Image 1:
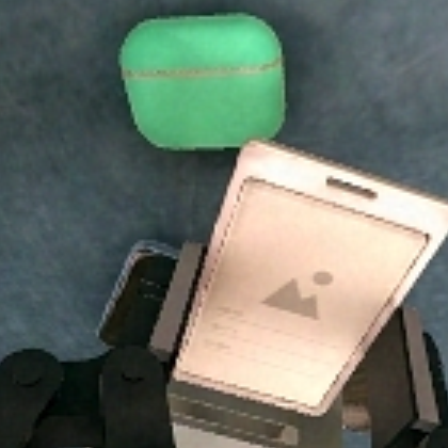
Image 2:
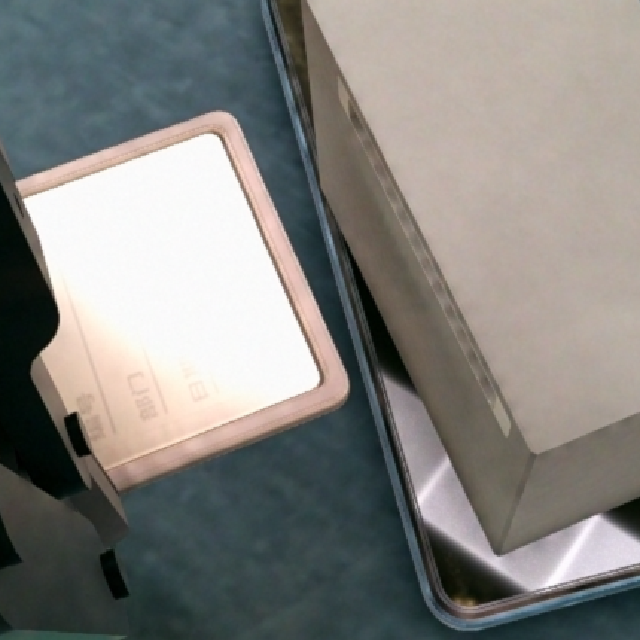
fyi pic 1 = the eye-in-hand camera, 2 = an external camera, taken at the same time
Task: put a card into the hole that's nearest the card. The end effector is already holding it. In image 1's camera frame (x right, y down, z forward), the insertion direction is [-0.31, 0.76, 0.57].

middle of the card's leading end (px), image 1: (245, 392)
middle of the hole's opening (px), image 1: (210, 414)
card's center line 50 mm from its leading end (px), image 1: (294, 294)
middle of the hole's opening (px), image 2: (417, 246)
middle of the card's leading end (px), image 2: (290, 246)
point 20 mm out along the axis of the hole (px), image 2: (299, 291)
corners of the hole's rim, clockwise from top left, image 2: (347, 96), (496, 396), (493, 410), (349, 117)
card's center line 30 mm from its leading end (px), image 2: (108, 314)
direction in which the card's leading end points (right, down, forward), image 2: [0.92, -0.36, 0.13]
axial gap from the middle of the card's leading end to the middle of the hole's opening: 18.5 mm
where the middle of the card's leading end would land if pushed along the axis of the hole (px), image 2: (397, 205)
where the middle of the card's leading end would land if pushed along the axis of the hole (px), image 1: (231, 420)
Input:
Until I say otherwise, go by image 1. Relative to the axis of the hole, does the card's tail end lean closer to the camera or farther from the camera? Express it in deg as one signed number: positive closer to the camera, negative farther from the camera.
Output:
-1
